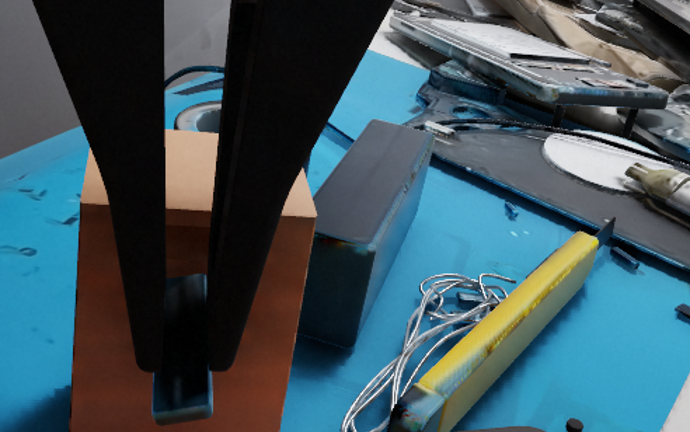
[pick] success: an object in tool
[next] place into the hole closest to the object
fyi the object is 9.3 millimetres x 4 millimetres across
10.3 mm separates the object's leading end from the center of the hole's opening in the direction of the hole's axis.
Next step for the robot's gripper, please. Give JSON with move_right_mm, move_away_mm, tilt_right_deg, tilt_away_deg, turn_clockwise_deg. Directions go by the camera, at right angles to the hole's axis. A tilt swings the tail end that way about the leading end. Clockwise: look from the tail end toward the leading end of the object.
{"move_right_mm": 1.8, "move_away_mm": -1.7, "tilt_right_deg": 1, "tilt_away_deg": -13, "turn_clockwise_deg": 15}
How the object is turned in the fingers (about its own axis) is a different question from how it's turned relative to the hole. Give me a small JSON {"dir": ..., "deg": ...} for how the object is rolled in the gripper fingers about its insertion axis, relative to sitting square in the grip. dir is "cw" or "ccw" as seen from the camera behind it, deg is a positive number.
{"dir": "ccw", "deg": 13}
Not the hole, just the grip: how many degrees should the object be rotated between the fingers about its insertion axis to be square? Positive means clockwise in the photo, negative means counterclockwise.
13°
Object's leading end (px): (183, 281)
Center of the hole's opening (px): (191, 243)
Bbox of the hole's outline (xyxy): [156, 225, 226, 261]
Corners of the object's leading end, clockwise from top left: (155, 277), (207, 270), (210, 285), (159, 292)
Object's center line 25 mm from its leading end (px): (182, 395)
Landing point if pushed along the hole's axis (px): (182, 251)
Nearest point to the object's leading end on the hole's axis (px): (193, 273)
